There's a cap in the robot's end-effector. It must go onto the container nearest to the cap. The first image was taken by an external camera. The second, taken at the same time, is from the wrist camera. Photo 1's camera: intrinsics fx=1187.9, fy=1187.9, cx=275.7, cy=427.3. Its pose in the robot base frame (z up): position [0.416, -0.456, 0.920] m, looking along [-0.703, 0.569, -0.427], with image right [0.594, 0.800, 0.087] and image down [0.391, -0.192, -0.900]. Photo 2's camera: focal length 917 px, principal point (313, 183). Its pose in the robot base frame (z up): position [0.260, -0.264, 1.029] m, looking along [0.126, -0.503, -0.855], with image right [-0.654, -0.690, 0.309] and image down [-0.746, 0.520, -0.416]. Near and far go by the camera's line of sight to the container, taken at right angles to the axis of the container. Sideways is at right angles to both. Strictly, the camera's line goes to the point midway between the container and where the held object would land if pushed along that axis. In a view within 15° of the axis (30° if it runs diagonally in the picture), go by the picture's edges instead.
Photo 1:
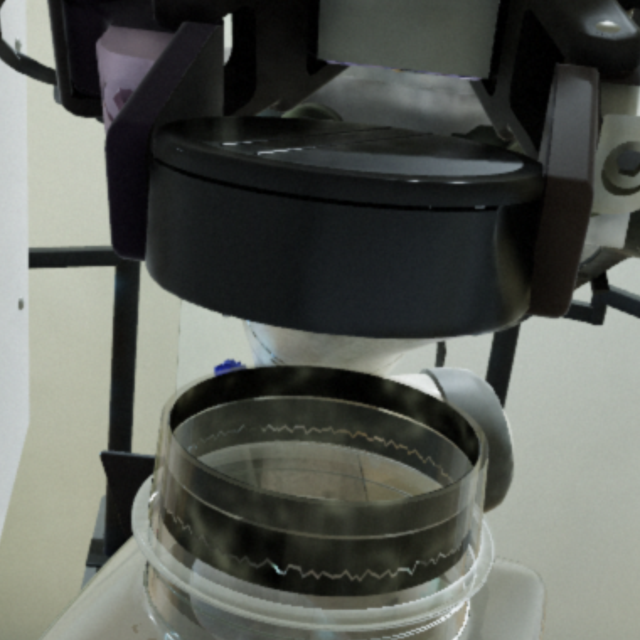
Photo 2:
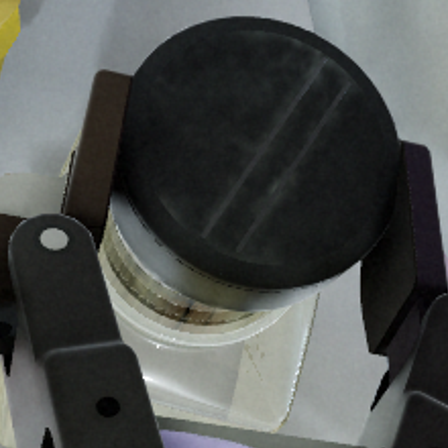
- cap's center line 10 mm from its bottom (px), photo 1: (344, 212)
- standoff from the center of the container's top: 21.1 mm
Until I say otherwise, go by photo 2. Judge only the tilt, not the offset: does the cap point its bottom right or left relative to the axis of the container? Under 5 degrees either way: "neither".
neither
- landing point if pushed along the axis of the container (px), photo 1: (321, 414)
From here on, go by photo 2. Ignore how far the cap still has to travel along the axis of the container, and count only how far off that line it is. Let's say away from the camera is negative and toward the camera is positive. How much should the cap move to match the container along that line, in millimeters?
-3.1 mm
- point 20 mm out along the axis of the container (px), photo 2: (237, 165)
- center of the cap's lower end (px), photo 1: (336, 281)
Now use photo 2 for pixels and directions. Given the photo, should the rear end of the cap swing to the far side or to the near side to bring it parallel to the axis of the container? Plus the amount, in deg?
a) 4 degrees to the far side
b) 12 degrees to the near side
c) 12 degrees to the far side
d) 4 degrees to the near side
a
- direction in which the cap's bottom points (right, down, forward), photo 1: [-0.09, 0.93, 0.36]
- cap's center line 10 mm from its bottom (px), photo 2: (254, 161)
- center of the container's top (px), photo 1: (324, 425)
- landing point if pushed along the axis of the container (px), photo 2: (219, 220)
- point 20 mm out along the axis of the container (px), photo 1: (339, 297)
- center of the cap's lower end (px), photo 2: (242, 180)
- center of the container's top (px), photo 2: (216, 204)
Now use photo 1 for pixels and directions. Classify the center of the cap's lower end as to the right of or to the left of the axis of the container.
left
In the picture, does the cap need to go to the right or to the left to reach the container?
It needs to go to the right.
